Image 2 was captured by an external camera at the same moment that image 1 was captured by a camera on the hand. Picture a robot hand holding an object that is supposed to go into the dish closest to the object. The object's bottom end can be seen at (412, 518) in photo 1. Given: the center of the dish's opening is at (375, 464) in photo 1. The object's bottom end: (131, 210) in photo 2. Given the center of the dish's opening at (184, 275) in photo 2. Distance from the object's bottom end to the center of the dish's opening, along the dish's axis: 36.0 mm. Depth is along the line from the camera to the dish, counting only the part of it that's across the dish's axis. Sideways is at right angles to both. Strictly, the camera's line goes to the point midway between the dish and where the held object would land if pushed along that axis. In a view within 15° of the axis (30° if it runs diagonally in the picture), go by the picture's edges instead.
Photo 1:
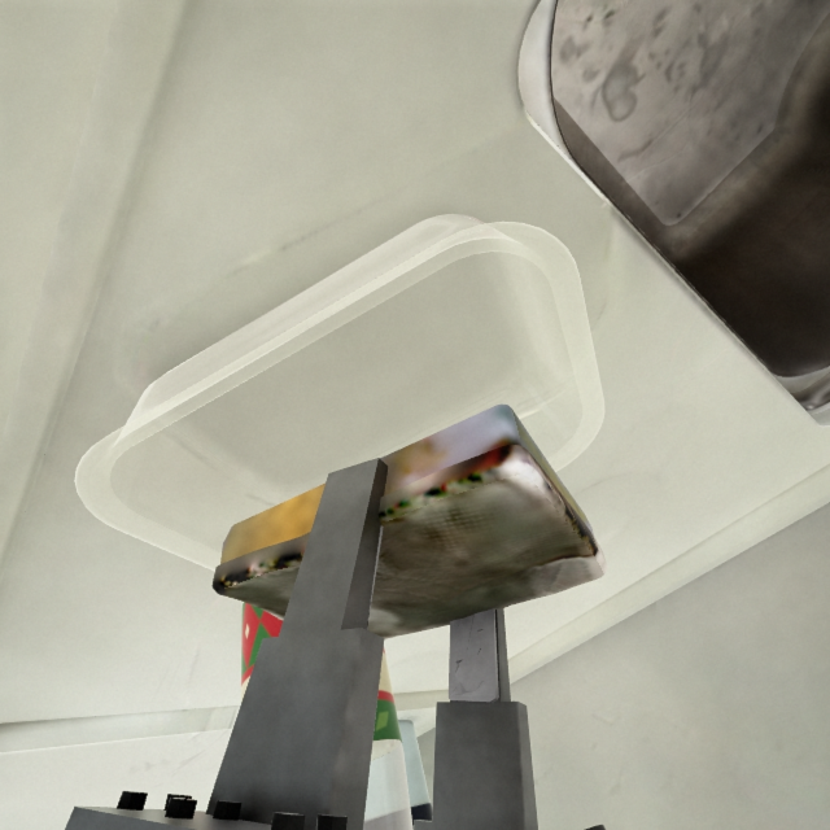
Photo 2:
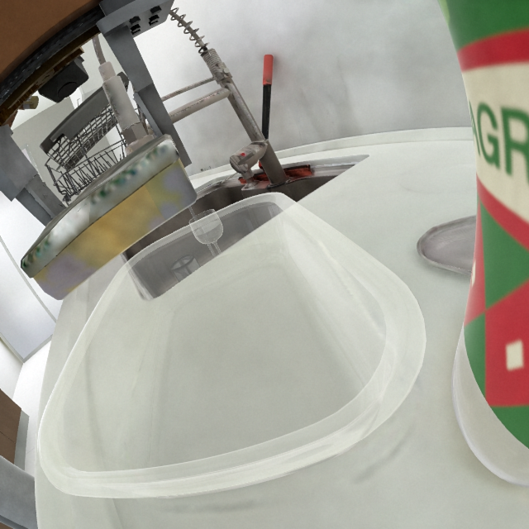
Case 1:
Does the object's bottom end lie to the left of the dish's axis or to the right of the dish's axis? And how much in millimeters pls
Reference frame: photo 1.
Right, 7.6 mm
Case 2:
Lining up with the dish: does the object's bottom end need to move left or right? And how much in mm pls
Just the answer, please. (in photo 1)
Left, 7.6 mm
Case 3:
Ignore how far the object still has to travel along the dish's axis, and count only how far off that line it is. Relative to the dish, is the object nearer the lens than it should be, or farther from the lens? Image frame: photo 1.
Nearer
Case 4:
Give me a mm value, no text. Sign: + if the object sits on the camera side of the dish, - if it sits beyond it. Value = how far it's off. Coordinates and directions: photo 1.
14.5
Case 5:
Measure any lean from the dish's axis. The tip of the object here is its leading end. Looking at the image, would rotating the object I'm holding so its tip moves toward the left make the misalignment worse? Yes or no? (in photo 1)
No
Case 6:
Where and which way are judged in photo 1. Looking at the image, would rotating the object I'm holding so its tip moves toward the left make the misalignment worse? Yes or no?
No
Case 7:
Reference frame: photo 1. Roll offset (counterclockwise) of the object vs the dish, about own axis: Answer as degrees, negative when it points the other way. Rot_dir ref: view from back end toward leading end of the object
5.9
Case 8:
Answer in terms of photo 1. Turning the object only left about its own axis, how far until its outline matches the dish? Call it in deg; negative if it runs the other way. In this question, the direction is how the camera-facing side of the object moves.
-5.9
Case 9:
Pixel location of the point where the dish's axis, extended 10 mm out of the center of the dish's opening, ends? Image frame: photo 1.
(380, 484)
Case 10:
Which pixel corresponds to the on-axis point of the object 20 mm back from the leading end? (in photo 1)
(416, 581)
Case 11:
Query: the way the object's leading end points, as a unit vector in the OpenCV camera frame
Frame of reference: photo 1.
[-0.05, -0.71, 0.70]
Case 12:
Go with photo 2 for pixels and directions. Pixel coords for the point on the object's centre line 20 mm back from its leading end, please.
(106, 176)
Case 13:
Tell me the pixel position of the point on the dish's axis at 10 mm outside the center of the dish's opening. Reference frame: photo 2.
(173, 256)
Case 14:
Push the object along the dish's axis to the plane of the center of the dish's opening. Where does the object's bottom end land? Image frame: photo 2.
(167, 273)
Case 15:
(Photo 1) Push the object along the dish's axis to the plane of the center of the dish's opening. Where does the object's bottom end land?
(388, 434)
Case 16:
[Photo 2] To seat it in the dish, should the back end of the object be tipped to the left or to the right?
right
